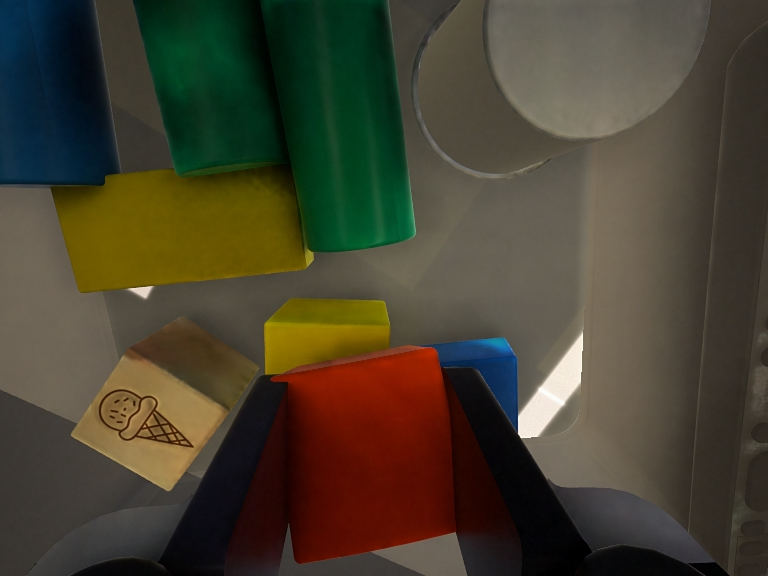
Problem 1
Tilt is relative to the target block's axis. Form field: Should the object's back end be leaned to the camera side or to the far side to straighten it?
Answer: The back end should be leaned 21° to the far side.

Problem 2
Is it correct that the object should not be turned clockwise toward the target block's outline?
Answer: No

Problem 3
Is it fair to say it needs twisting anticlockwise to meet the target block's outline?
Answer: No

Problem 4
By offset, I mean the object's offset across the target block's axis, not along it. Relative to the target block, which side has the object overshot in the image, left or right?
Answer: Right

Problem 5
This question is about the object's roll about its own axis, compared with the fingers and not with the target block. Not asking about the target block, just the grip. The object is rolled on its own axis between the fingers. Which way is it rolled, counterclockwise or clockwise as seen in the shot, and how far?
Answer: Counterclockwise, 10°

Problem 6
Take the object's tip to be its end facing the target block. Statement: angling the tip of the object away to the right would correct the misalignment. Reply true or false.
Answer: false

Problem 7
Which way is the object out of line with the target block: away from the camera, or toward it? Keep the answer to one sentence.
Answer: It is out of line away from the camera.

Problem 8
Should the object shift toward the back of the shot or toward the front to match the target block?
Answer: Toward the front
